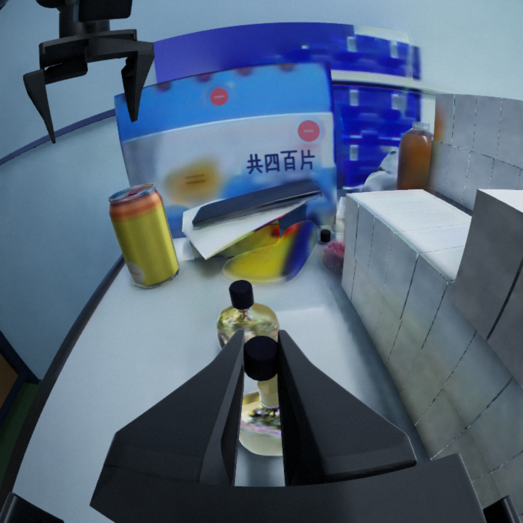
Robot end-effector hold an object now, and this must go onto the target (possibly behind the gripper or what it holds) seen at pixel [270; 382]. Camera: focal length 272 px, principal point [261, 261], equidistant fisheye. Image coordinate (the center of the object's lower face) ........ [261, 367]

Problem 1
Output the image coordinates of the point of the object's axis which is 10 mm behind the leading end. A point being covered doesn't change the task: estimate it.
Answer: [261, 353]
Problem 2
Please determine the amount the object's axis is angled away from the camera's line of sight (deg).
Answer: 37.0°
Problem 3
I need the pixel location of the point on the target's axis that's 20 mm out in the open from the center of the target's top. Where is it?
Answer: [266, 354]
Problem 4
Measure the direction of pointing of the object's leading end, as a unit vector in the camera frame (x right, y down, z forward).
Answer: [-0.01, 0.86, 0.51]
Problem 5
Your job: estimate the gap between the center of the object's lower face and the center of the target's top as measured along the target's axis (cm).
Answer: 0.4 cm
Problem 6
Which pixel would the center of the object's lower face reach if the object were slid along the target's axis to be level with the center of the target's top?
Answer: [262, 372]
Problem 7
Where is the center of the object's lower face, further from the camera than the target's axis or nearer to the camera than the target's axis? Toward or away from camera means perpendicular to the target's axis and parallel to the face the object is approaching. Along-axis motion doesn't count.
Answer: further
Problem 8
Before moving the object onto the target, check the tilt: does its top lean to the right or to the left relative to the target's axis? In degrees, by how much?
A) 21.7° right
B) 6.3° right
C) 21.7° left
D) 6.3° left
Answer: B
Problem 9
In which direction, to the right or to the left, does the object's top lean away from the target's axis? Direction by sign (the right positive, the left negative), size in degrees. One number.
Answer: 6.3
